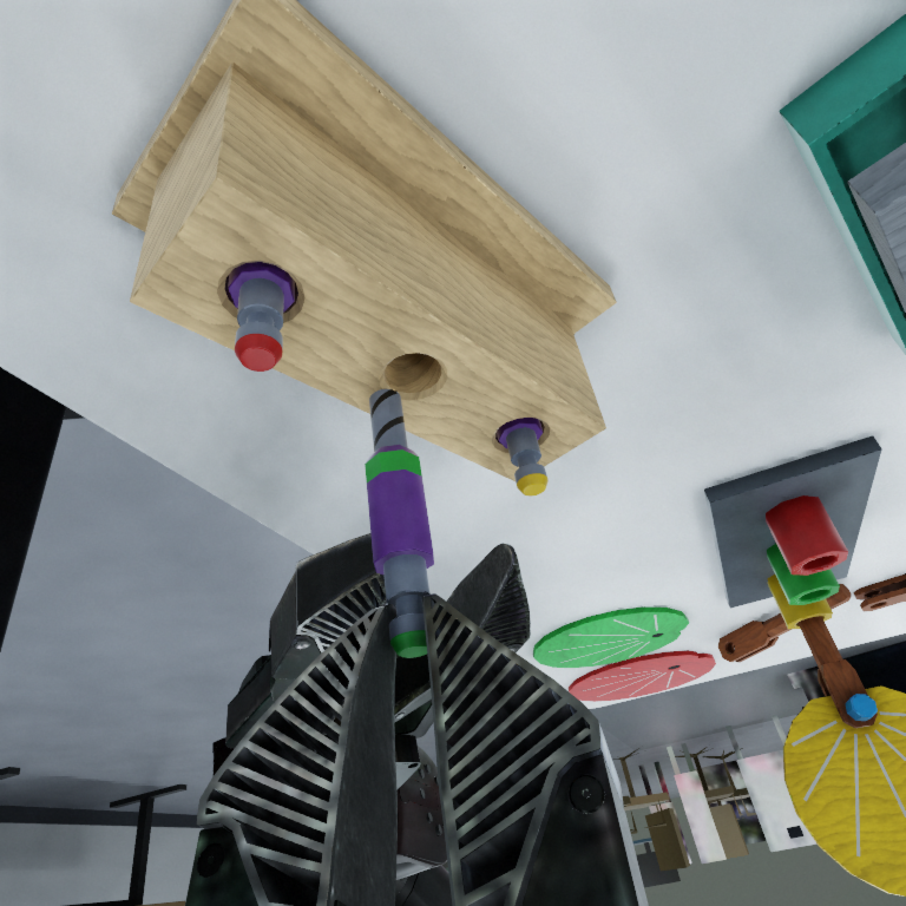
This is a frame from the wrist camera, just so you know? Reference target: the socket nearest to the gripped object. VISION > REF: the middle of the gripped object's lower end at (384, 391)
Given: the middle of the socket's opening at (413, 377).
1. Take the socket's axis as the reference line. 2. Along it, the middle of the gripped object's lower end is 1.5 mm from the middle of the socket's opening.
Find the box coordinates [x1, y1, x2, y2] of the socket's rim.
[380, 354, 445, 399]

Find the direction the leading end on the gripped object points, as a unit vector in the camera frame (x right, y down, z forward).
[-0.15, -0.81, 0.57]

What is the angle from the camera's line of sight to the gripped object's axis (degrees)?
49°

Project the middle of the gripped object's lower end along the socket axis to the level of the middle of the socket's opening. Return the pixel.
(383, 387)

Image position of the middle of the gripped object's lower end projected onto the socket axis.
(414, 381)

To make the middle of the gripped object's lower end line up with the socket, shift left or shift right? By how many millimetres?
right, 9 mm

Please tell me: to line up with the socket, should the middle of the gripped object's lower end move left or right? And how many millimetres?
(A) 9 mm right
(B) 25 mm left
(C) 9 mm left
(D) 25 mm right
A

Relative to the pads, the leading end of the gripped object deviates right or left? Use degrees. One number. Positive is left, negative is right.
0

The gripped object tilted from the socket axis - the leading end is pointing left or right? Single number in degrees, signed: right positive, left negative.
-1

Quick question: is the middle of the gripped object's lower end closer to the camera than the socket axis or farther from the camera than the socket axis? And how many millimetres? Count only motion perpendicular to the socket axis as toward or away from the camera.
farther, 3 mm

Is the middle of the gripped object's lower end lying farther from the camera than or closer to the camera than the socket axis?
farther
